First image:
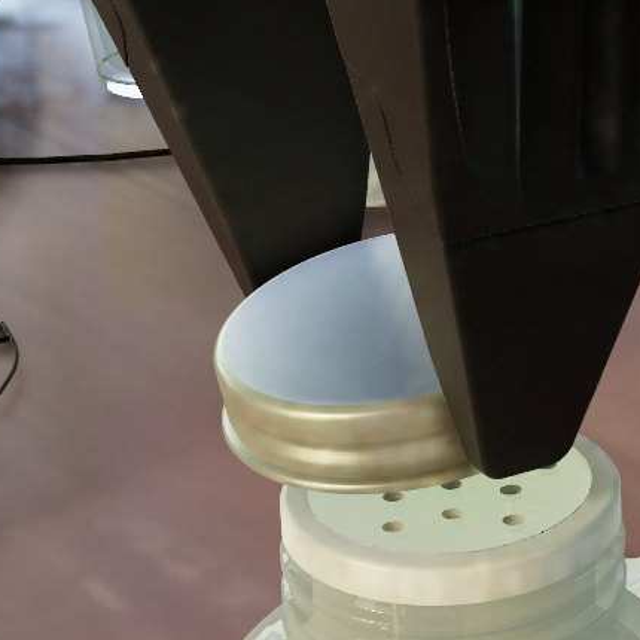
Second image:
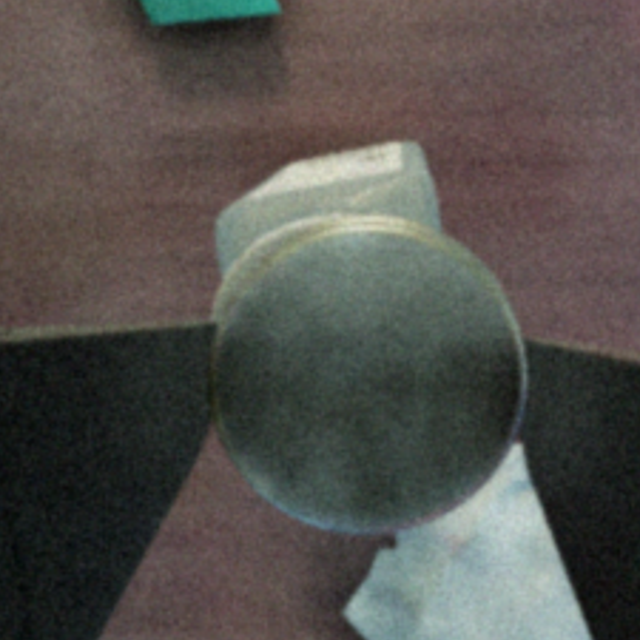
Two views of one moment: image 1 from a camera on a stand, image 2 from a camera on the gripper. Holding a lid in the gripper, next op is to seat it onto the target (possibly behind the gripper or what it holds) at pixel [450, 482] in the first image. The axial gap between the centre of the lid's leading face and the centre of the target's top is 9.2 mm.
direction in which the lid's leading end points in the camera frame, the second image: [0.00, -0.17, 0.99]
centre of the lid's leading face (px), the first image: (413, 391)
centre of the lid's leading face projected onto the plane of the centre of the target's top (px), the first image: (417, 462)

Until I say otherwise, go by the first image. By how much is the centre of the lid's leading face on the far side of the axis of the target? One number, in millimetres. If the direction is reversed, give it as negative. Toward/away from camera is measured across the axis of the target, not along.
+5.6

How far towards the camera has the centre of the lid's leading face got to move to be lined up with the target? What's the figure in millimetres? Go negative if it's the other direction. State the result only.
+5.6

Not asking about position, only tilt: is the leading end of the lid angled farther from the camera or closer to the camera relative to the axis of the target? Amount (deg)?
4° farther
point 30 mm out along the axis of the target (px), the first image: (438, 242)
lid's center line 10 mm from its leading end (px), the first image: (396, 316)

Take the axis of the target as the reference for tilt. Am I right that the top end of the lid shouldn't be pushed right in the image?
No

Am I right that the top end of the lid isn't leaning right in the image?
Yes
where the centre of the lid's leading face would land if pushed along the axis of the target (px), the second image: (371, 345)
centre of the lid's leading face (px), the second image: (369, 367)
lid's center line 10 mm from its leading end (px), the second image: (368, 384)
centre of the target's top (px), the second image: (329, 346)

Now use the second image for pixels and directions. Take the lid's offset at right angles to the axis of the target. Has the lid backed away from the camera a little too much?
No
